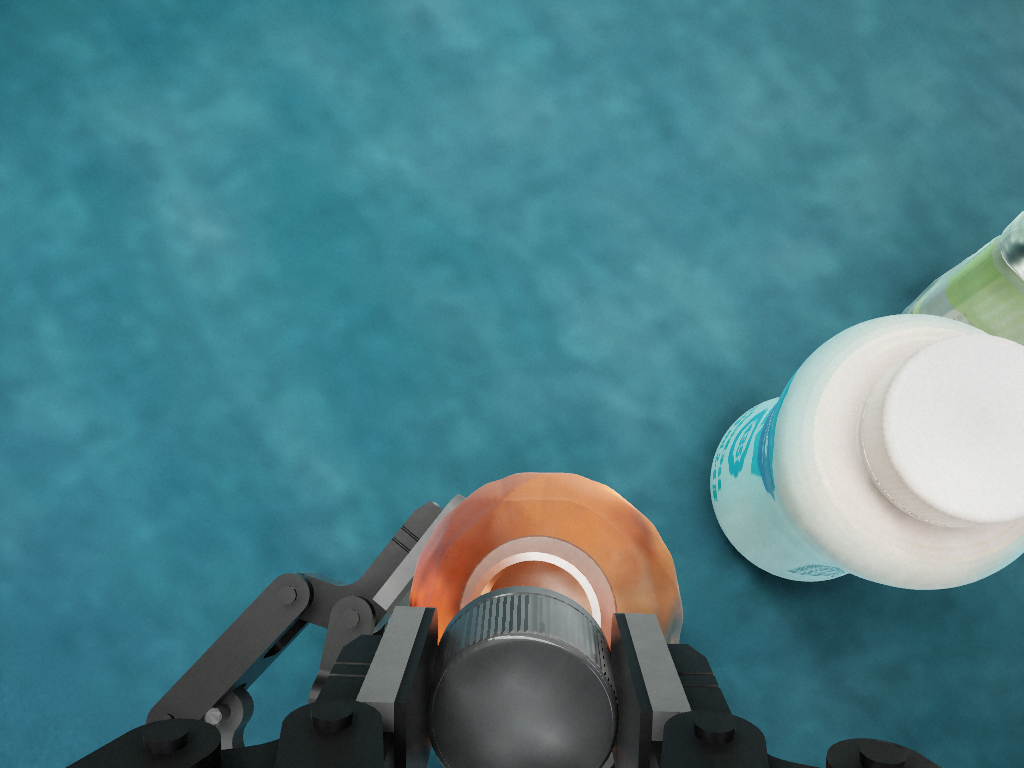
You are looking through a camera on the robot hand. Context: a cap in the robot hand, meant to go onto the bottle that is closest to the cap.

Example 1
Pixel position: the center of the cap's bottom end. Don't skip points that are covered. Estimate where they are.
(523, 667)
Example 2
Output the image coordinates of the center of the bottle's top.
(533, 620)
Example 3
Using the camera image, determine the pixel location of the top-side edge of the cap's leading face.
(523, 585)
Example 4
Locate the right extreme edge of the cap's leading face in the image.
(611, 666)
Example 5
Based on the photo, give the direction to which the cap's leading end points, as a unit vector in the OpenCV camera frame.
[0.02, -0.21, 0.98]
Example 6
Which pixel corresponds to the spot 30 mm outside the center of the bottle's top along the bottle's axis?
(524, 631)
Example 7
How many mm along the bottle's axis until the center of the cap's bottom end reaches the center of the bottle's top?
Can't tell exactly from nearly end-on: probably 7 to 26 mm. A side view would settle it.
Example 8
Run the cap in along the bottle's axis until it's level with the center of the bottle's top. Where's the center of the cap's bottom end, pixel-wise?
(528, 658)
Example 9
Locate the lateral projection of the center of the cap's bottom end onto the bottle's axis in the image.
(529, 625)
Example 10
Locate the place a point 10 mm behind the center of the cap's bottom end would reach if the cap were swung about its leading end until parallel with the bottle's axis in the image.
(520, 674)
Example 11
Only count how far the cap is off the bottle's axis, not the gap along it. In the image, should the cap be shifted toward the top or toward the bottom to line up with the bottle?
Toward the top
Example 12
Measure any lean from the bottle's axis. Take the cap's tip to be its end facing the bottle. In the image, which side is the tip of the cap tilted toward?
Left
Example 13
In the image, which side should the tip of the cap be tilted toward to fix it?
Right
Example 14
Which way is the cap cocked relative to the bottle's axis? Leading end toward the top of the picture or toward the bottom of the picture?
Up
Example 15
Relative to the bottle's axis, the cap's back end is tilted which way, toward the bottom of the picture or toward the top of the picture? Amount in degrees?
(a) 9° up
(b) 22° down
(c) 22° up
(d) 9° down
b
